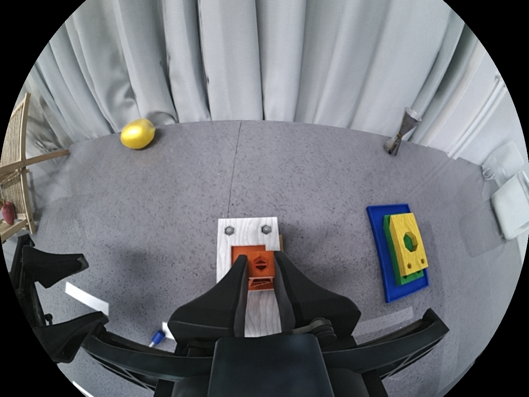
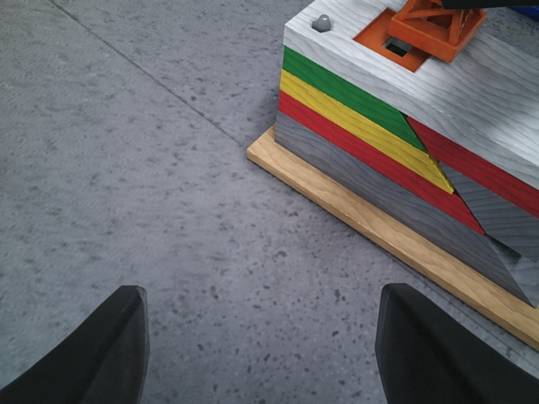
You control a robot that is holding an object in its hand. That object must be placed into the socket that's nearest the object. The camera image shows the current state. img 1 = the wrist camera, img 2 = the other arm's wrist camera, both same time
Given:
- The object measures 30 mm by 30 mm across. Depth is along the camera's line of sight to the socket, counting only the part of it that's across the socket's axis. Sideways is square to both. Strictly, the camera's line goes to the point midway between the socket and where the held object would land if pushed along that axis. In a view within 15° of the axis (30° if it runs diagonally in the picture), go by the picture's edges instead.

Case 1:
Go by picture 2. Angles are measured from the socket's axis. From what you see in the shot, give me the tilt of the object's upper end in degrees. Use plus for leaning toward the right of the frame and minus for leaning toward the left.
-1.8°

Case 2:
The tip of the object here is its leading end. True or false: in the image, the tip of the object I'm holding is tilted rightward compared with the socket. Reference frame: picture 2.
True

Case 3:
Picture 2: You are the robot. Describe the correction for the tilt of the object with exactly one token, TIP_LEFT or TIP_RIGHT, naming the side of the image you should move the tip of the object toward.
TIP_LEFT

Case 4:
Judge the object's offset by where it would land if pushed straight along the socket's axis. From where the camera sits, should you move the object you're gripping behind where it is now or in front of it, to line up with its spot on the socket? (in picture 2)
In front

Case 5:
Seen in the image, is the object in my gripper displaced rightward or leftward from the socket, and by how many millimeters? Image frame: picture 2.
Rightward, 12.7 mm

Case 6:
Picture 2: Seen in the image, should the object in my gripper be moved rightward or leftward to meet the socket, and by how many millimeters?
Leftward, 12.7 mm
